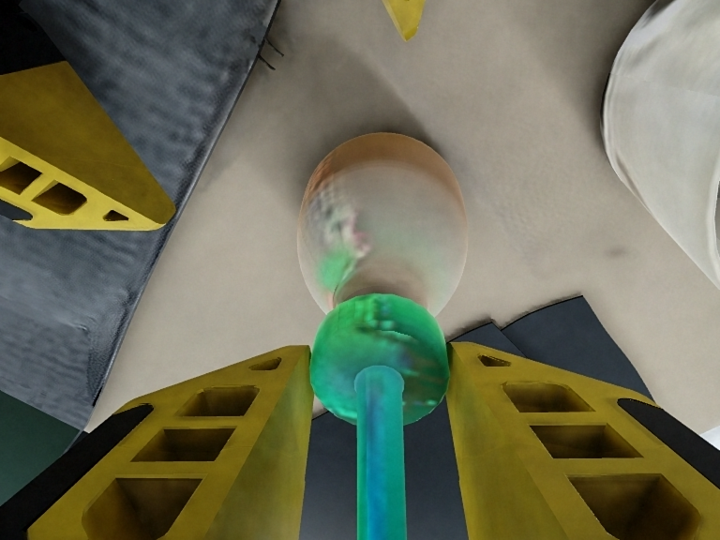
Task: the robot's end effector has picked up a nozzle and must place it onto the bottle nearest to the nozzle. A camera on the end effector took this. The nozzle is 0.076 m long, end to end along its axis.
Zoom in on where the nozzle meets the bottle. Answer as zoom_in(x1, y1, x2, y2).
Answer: zoom_in(120, 100, 560, 540)
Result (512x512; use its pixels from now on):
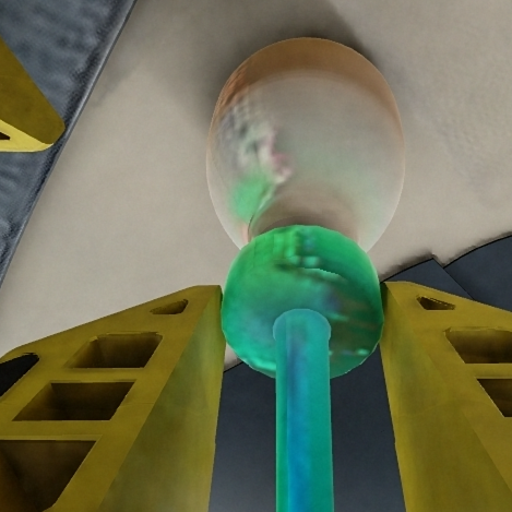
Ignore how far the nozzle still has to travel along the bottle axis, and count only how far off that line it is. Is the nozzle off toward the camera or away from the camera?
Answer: toward the camera
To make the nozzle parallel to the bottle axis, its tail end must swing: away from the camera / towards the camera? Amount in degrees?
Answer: 1.4° away
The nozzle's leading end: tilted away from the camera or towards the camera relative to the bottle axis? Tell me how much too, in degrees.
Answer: 1.4° away
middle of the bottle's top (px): [302, 259]
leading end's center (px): [302, 287]
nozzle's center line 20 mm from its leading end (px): [301, 359]
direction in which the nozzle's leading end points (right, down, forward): [0.04, -0.47, 0.88]
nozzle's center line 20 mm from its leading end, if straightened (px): [300, 361]
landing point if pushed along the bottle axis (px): [302, 254]
